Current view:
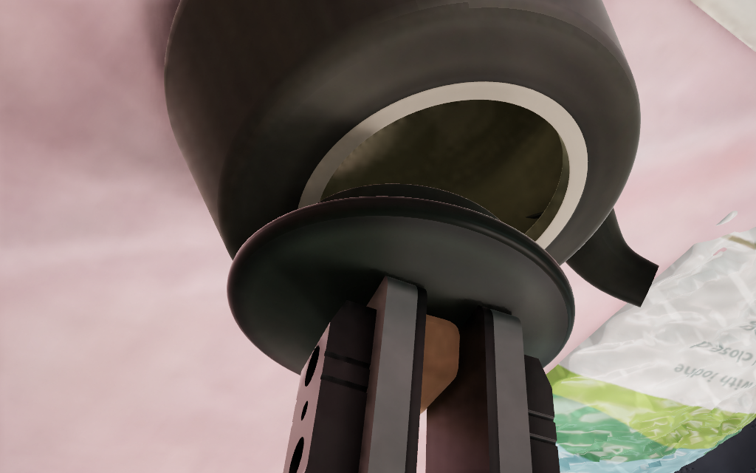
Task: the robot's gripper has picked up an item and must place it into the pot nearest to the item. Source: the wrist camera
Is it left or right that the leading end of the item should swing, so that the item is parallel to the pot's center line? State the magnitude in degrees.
21 degrees left
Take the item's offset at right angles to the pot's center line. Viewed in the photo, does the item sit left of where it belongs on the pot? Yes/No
Yes
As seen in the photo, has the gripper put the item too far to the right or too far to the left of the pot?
It has put it too far to the left.
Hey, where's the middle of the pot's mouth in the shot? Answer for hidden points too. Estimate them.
(445,208)
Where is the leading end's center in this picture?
(403,258)
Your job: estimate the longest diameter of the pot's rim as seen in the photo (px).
267
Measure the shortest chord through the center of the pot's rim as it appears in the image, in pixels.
179
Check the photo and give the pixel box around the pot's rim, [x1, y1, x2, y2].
[316, 100, 570, 296]
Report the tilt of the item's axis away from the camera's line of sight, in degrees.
54
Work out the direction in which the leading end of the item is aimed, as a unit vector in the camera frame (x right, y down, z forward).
[0.09, -0.79, 0.61]
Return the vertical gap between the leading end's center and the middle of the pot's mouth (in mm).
10
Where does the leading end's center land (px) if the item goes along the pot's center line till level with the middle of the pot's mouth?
(389,221)
